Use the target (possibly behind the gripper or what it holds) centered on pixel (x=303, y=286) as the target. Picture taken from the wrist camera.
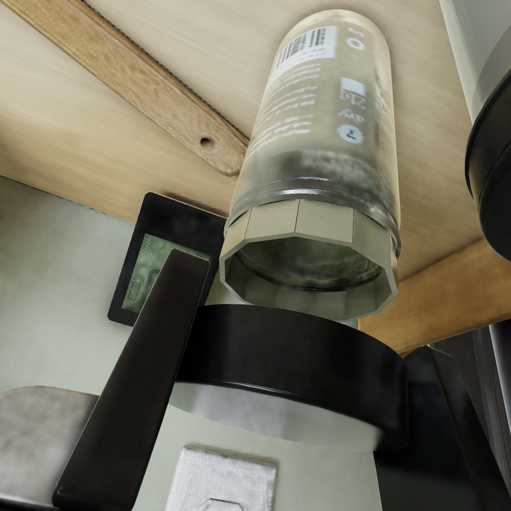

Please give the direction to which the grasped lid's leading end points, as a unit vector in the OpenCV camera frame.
[0.21, -0.81, 0.55]

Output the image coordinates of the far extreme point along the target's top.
[297, 321]

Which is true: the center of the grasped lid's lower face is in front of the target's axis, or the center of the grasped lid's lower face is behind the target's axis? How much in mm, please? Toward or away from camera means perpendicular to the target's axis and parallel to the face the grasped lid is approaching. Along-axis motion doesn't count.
1.8 mm in front

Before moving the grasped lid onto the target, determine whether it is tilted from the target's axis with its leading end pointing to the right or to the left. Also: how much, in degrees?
1° right

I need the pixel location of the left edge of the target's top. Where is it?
[218, 274]

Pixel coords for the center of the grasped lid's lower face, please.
[280, 357]

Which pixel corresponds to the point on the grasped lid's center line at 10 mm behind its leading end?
[272, 405]

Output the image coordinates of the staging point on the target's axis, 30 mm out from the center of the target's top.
[287, 413]

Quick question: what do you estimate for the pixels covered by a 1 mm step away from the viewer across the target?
1.9

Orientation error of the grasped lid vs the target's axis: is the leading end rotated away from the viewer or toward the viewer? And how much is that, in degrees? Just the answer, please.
1° away

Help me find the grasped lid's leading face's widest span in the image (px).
243

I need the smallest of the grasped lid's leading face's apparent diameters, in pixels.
79

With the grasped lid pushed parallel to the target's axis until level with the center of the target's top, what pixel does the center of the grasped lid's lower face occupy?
[291, 281]

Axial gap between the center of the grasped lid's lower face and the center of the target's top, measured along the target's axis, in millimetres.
19.3 mm

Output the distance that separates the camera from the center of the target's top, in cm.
8.7 cm
